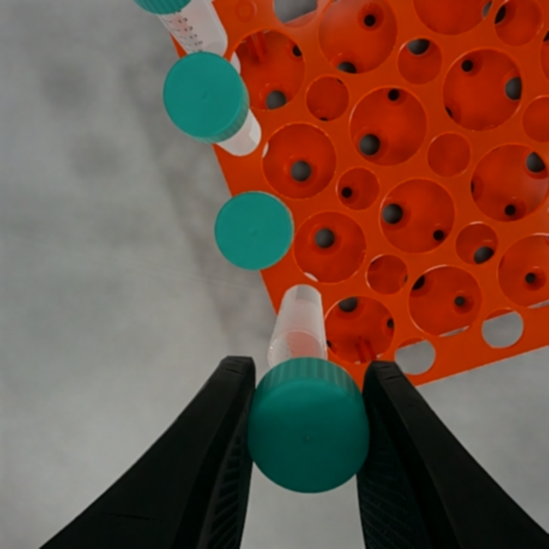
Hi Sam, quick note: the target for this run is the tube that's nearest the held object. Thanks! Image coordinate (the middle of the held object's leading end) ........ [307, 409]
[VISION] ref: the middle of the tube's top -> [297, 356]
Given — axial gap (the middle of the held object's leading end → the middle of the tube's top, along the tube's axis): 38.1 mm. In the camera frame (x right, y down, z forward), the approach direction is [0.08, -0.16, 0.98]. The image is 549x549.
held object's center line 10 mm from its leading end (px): [307, 437]
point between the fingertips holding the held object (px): [307, 393]
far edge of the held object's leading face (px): [305, 461]
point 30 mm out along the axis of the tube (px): [293, 405]
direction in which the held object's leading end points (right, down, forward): [0.08, -0.16, 0.98]
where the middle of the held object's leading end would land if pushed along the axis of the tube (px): [307, 346]
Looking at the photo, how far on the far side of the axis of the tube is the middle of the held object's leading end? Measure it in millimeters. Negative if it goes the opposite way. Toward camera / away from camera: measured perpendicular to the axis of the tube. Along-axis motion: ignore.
-3.1
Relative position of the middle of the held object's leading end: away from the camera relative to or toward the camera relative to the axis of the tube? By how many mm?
toward, 3.1 mm
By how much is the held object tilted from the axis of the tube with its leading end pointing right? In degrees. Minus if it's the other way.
0.2
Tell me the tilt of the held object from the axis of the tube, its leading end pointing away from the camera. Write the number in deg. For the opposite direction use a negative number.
-0.1
